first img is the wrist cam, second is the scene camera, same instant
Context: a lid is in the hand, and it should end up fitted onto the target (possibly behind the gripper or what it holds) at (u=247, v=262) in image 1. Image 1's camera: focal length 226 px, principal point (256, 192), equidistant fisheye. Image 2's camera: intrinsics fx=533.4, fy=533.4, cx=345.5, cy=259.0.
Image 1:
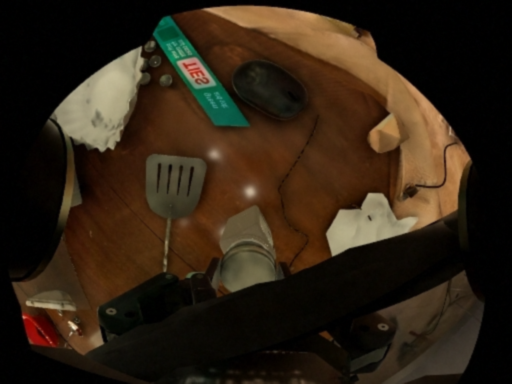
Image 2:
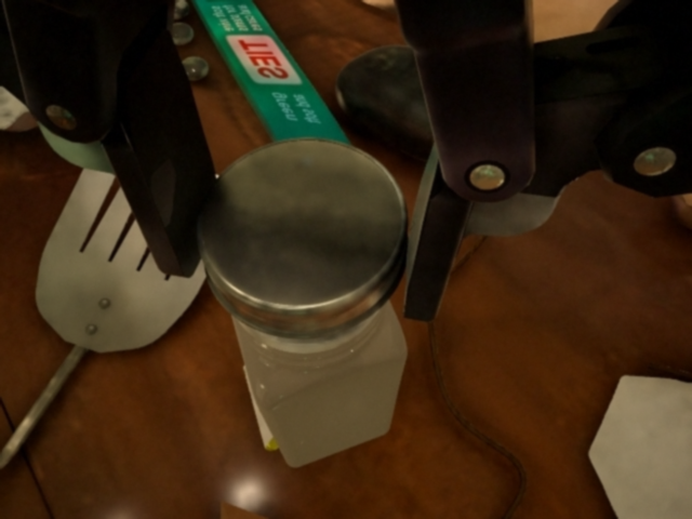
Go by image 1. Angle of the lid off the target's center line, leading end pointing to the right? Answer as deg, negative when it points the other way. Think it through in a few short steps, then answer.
Leading end at (248, 268)
10 mm back along its center line: (247, 274)
If it were straight, that would be at (248, 274)
The difference has a component of 0.2 px to the left
At about 1.33 px/mm, that's 0.2 / 1.33 = 0.2 mm
Its back end leans asin(0.2 / 10) = 1° that way, so its leading end points to the right
Answer: 1

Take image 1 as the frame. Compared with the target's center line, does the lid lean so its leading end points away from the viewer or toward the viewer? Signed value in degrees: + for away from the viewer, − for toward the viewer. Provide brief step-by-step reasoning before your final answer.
If it were straight, the lid would be seen about 28° from end-on
It's seen about 31° from end-on
Its back end leans 31 - 28 = 3° away from the viewer, so its leading end points toward the viewer
Answer: -3

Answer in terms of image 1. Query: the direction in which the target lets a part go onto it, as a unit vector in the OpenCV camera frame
[-0.02, -0.15, 0.99]

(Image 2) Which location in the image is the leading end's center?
(306, 244)

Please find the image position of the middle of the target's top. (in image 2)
(306, 267)

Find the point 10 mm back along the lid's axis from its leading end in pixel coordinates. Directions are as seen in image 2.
(302, 218)

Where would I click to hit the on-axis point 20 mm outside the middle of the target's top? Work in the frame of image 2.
(300, 216)

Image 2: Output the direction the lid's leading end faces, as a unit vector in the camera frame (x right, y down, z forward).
[0.02, 0.50, 0.86]

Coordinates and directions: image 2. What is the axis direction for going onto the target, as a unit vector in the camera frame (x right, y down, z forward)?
[0.00, 0.54, 0.84]

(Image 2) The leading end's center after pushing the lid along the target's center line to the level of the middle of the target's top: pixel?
(309, 269)

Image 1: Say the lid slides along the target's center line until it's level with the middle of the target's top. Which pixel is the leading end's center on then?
(248, 262)

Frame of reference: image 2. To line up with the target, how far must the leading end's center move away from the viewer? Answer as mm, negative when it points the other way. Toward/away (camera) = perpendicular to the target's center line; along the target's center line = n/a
0.5

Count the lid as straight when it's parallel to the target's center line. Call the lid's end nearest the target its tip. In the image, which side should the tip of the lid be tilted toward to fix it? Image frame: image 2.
Left

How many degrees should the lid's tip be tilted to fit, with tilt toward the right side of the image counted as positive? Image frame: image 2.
-2°
